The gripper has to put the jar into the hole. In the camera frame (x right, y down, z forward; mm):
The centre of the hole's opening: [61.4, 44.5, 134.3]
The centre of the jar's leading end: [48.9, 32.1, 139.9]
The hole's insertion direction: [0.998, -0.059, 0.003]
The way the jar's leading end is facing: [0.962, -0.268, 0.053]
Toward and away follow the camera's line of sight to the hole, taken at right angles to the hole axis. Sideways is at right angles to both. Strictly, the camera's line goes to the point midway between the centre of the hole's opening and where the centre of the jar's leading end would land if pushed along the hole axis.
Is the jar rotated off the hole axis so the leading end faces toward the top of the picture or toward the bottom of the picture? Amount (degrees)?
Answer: up, 12°
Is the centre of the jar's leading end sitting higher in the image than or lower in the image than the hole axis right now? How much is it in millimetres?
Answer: higher, 14.2 mm
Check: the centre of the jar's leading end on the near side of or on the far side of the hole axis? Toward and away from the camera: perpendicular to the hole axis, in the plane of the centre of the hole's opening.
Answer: far side
